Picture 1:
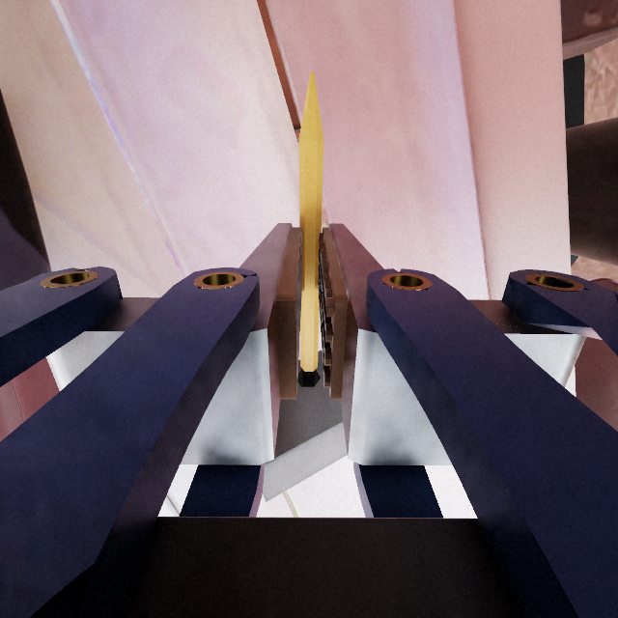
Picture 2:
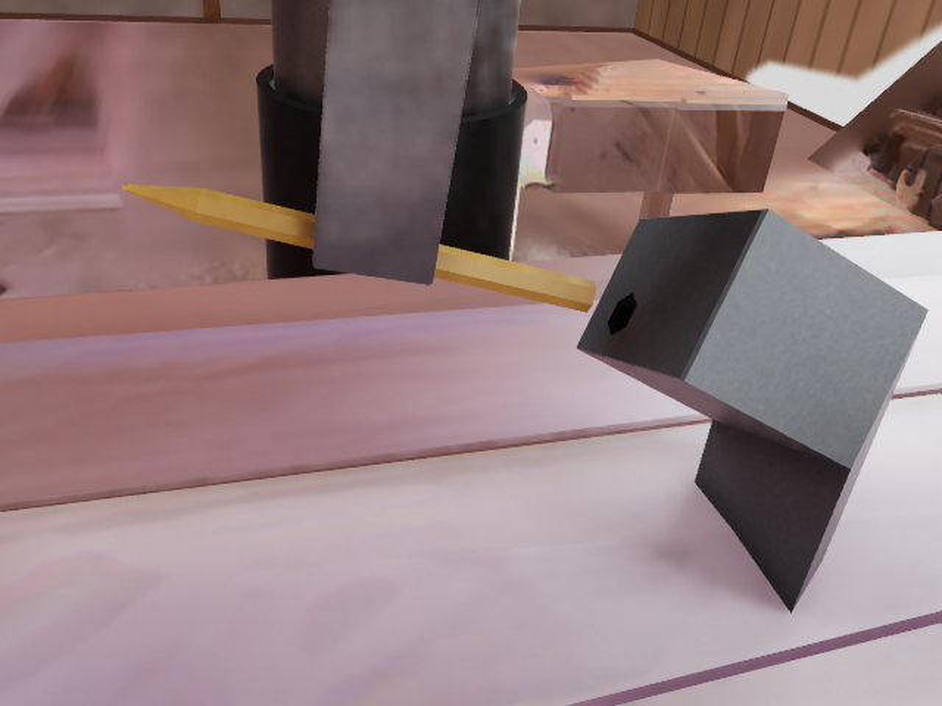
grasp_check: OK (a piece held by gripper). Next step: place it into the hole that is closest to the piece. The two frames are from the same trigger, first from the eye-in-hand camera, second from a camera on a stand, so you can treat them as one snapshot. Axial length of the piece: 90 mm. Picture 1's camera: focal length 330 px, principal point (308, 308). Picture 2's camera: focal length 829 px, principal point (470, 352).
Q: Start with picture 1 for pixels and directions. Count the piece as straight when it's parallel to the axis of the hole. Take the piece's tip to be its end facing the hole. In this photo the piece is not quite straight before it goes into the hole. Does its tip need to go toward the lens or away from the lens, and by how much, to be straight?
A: Away from the lens, 16°
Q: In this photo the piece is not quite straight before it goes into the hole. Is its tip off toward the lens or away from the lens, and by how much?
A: Toward the lens, 16°
